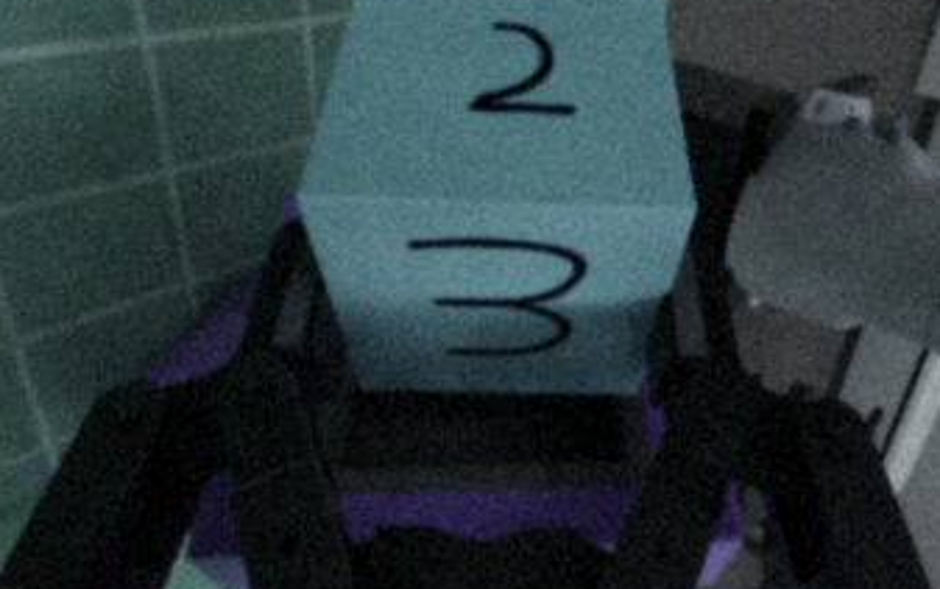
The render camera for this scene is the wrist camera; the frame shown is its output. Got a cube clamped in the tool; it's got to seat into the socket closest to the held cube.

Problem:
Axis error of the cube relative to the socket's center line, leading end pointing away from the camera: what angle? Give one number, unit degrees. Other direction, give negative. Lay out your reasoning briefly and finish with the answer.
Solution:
If it were straight, the cube would be seen about 37° from end-on
It's seen about 35° from end-on
Its tail end leans 37 - 35 = 2° toward the camera, so its leading end points away from the camera
Answer: 2
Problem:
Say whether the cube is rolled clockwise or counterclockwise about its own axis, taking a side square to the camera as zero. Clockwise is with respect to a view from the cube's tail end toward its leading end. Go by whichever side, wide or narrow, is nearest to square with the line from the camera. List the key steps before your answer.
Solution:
Across its leading end, its midline runs from (382, 267) to (626, 274)
Square to the camera, that would run from (381, 271) to (625, 270)
So it's rolled about 2° clockwise
Answer: Clockwise
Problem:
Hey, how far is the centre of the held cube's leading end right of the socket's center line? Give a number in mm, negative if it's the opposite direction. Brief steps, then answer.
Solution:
Leading end at (505, 271), socket at (482, 326)
Gap along the axis ≈ 4.9 mm
Pushed straight in, it lands at (505, 281)
Its miss has a component of 25.9 px right
Scale that way ≈ 3.79 px/mm
Offset = 25.9 / 3.79 = 6.8 mm
Answer: 6.8
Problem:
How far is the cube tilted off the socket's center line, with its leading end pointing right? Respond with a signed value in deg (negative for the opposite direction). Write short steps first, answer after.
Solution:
Leading end at (505, 271)
50 mm back along its center line: (505, 135)
If it were straight, that would be at (500, 129)
The difference has a component of 4.7 px right
At about 4.72 px/mm, that's 4.7 / 4.72 = 1.0 mm
Its tail end leans asin(1.0 / 50) = 1° that way, so its leading end points left
Answer: -1
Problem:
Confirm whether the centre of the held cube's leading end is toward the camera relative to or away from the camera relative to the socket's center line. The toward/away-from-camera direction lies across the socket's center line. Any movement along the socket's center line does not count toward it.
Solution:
Away
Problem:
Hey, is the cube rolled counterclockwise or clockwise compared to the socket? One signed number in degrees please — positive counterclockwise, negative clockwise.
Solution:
-2
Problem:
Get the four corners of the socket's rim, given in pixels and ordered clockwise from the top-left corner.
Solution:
(367, 221), (600, 218), (628, 461), (325, 469)
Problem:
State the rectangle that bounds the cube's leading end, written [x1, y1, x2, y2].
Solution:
[360, 170, 636, 396]
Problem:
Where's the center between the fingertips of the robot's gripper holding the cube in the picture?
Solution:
(501, 229)
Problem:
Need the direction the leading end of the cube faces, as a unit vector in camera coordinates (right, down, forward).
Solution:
[-0.05, 0.62, 0.78]
